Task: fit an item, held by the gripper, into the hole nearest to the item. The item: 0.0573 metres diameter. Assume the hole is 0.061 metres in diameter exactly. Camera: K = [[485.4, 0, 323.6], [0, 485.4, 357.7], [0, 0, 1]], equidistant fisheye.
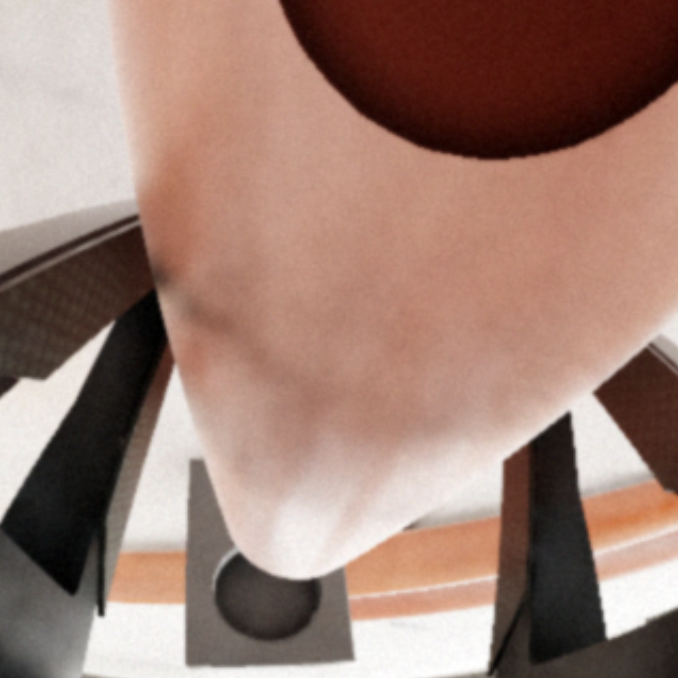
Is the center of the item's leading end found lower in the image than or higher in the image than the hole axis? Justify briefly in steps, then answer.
Leading end at (298,506), hole at (267,588)
Gap along the axis ≈ 99.0 mm
Pushed straight in, it lands at (276,571)
Its miss has a component of 17.9 px toward the top of the picture
Scale that way ≈ 1.67 px/mm
Offset = 17.9 / 1.67 = 10.7 mm
Final answer: Higher

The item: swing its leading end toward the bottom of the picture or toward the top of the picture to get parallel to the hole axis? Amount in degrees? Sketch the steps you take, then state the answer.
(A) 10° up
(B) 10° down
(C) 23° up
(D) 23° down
Leading end at (298,506)
50 mm back along its center line: (311,469)
If it were straight, that would be at (319,442)
The difference has a component of 26.2 px toward the bottom of the picture
At about 2.93 px/mm, that's 26.2 / 2.93 = 8.9 mm
Its tail end leans asin(8.9 / 50) = 10° that way, so its leading end points toward the top of the picture
Final answer: B

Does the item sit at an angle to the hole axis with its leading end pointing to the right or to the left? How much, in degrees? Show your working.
Leading end at (298,506)
50 mm back along its center line: (311,469)
If it were straight, that would be at (319,442)
The difference has a component of 7.1 px to the left
At about 3.34 px/mm, that's 7.1 / 3.34 = 2.1 mm
Its tail end leans asin(2.1 / 50) = 2° that way, so its leading end points to the right
Final answer: Right, 2°
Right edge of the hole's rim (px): (321,591)
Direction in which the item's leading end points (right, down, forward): [-0.13, 0.50, 0.86]
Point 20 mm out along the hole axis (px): (270,580)
